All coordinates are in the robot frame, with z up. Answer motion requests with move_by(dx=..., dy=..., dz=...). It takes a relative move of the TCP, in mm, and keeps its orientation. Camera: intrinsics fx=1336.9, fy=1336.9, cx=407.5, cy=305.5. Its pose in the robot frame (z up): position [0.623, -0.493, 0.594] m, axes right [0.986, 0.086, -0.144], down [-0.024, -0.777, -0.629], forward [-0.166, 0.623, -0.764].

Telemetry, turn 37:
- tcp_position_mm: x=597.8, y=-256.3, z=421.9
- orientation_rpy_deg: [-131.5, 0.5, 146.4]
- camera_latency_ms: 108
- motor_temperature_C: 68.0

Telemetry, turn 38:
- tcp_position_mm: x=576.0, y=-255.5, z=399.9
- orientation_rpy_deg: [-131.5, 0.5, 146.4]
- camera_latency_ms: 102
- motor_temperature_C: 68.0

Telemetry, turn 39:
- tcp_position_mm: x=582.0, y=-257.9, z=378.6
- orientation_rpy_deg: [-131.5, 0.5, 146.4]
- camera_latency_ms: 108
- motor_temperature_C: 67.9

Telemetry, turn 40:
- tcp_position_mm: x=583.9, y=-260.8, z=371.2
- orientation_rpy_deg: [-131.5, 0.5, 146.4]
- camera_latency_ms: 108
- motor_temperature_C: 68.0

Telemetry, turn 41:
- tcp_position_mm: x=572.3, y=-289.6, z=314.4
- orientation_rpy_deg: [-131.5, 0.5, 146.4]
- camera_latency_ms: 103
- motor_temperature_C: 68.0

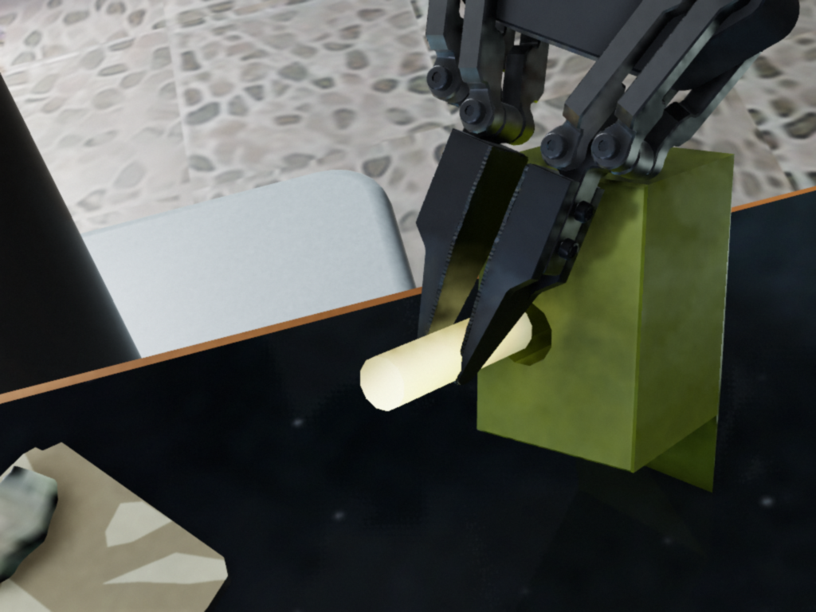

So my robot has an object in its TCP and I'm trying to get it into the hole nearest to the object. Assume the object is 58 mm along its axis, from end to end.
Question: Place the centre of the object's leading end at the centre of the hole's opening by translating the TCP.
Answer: move_by(dx=2.7, dy=3.1, dz=-6.3)
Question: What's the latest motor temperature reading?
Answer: 68.0 C
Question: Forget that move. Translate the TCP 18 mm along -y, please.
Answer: move_by(dx=0.0, dy=-18.0, dz=0.0)
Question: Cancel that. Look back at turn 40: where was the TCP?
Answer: x=583.9, y=-260.8, z=371.2
